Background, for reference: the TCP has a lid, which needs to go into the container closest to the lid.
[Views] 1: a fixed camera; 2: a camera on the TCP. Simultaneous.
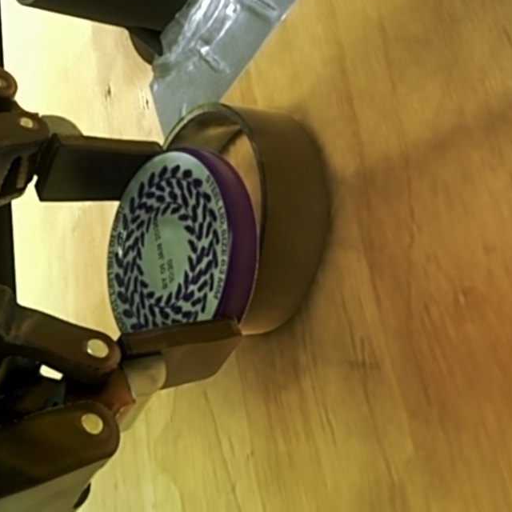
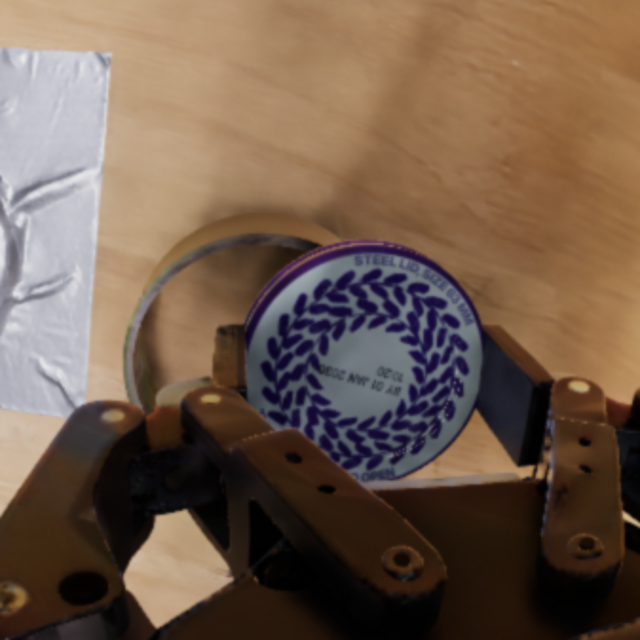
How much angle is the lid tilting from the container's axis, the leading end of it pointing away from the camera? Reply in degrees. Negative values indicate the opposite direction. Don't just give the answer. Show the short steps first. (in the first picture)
Leading end at (187, 256)
10 mm back along its center line: (159, 254)
If it were straight, that would be at (158, 254)
The difference has a component of 1.5 px closer to the camera
At about 1.64 px/mm, that's 1.5 / 1.64 = 0.9 mm
Its rear end leans asin(0.9 / 10) = 5° that way, so its leading end points farther from the camera
Answer: 5
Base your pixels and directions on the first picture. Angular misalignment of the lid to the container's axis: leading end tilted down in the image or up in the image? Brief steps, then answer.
Leading end at (187, 256)
10 mm back along its center line: (159, 254)
If it were straight, that would be at (158, 254)
The difference has a component of 1.0 px up in the image
At about 3.38 px/mm, that's 1.0 / 3.38 = 0.3 mm
Its rear end leans asin(0.3 / 10) = 2° that way, so its leading end points down in the image
Answer: Down
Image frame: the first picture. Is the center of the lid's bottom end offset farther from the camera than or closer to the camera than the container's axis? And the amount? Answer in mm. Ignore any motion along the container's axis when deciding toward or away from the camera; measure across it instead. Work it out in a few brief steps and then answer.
The first picture: leading end at (187, 256), container at (197, 219)
The second picture: leading end at (361, 363), container at (261, 372)
Let g be the gap along the axis, d the offset away from the first picture's camera, and s the offset downward in the first picture
s ≈ 12.1 mm
In the first picture it looks 2.1 mm out along the axis: 0.85 g + 0.52 d - 0.01 s = 2.1
In the second picture it looks 26.5 mm across the axis (right is positive): -0.68 d + 0.73 s = 26.5
Solving: g = 18.5 mm, d = -26.0 mm
Answer: 26.0 mm closer
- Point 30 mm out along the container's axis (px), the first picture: (118, 213)
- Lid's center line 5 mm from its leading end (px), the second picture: (364, 370)
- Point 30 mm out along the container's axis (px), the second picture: (261, 421)
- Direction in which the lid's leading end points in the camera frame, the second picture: [-0.02, -0.24, 0.97]
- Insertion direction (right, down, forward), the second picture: [0.02, -0.32, 0.95]
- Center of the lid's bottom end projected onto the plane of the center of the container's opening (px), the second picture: (351, 339)
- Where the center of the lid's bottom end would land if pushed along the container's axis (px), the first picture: (236, 258)
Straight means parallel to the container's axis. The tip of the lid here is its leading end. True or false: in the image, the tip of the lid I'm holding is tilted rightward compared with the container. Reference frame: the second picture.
False
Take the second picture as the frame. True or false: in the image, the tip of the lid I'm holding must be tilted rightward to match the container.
True
